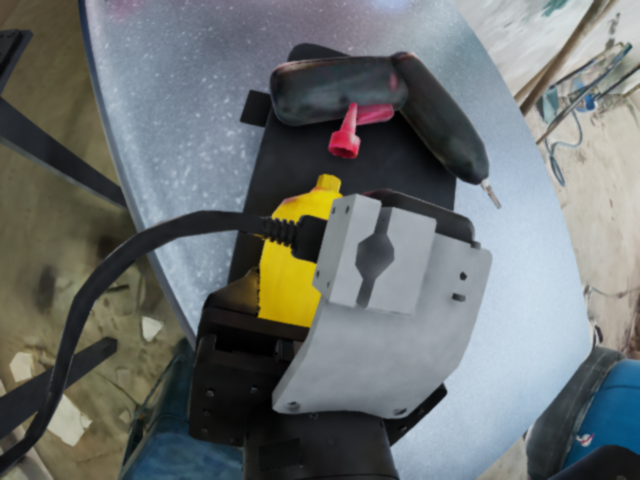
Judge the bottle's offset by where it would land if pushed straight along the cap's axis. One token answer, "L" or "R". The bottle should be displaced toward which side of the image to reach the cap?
R
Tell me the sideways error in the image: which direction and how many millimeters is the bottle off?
Left, 3 mm
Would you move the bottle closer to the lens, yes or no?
Yes
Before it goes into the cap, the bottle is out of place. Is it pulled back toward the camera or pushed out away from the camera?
Pushed out
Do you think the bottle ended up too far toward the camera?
No
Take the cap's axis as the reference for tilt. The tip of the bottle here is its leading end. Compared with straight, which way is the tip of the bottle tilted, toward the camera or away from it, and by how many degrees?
Away from the camera, 8°
